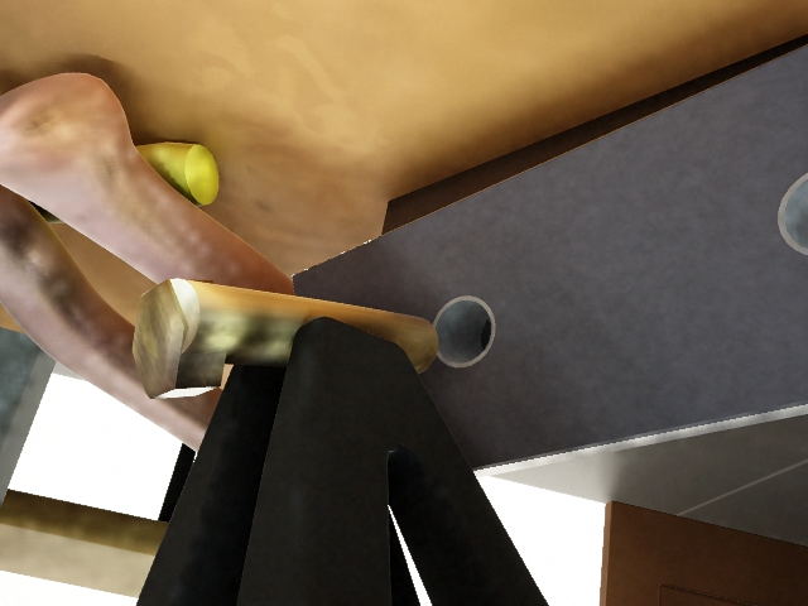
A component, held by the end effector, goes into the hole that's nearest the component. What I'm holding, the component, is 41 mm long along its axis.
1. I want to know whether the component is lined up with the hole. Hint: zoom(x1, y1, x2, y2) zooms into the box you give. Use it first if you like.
zoom(180, 150, 600, 570)
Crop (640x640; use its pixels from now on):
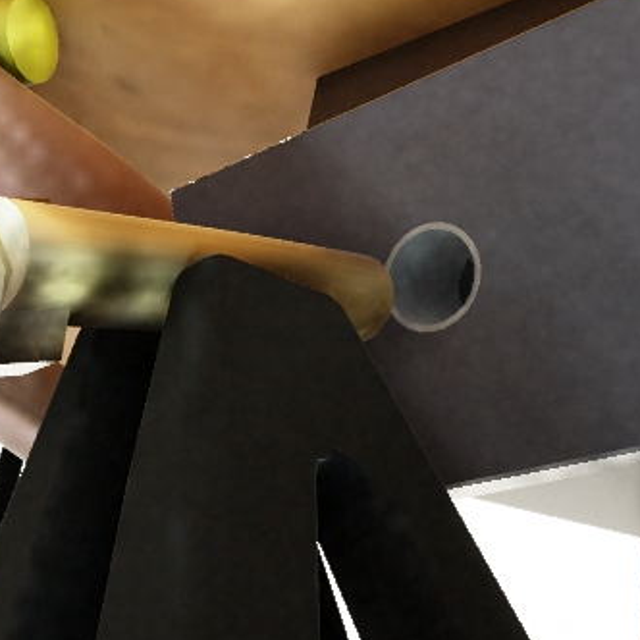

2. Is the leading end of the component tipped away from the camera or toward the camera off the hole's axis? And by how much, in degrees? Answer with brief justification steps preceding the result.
If it were straight, the component would be seen about 41° from end-on
It's seen about 37° from end-on
Its back end leans 41 - 37 = 4° toward the camera, so its leading end points away from the camera
Answer: 4° away

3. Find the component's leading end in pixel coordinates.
[360, 300]

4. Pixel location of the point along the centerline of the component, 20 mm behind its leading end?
[199, 283]

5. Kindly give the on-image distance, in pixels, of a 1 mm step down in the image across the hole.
11.0

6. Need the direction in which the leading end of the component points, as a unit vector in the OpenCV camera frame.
[0.60, 0.10, 0.79]

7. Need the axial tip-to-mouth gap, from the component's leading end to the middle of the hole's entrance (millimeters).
9.2

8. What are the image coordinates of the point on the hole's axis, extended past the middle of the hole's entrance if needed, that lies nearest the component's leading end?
[364, 270]

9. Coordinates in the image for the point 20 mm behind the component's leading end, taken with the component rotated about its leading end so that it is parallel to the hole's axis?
[185, 287]

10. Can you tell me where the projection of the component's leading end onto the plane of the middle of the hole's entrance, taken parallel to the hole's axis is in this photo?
[426, 305]
